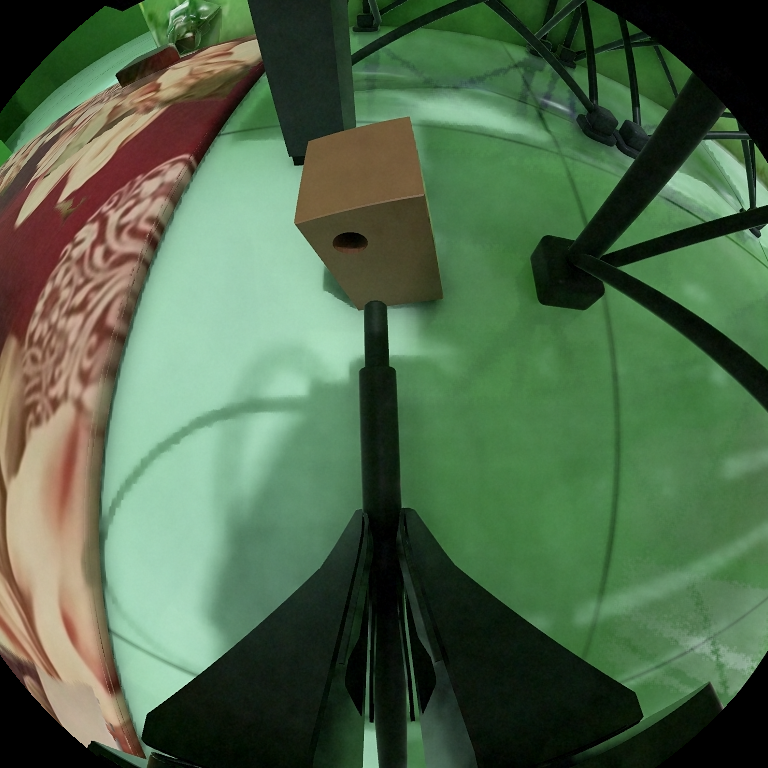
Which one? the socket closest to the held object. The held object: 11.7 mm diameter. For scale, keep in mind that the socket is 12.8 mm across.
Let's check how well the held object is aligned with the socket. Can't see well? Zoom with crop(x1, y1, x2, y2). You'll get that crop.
crop(250, 220, 490, 460)
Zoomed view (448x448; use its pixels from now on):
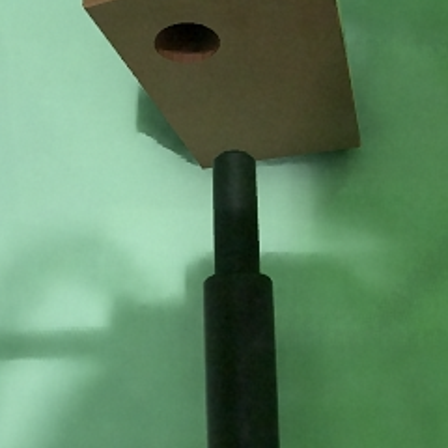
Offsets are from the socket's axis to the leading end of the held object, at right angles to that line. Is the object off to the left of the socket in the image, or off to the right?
It's off to the right.
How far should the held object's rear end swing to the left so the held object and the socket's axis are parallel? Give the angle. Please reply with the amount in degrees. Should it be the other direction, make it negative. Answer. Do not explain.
0
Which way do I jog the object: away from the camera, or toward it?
toward
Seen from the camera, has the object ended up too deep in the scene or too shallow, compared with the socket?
Too deep
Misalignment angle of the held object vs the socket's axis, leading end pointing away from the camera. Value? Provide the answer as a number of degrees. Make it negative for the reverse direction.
-1
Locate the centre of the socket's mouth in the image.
x=186, y=43
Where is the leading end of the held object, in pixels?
x=233, y=158
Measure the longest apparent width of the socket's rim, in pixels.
66 px
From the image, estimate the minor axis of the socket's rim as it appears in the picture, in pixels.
40 px
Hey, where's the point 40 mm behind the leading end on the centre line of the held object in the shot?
x=240, y=384
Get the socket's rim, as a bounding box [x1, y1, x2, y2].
[153, 22, 220, 62]
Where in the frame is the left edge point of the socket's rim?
x=153, y=44
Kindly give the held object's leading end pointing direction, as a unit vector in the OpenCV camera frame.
[-0.04, -0.97, 0.22]
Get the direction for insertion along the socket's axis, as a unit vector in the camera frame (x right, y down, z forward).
[-0.04, -0.97, 0.24]
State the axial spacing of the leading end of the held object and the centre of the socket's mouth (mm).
24.9 mm
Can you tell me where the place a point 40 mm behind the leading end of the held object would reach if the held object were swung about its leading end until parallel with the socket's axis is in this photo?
x=242, y=383
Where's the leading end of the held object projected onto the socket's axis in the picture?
x=186, y=153
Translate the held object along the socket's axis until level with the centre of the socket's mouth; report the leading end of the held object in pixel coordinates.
x=230, y=49
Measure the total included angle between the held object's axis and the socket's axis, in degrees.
1 degree
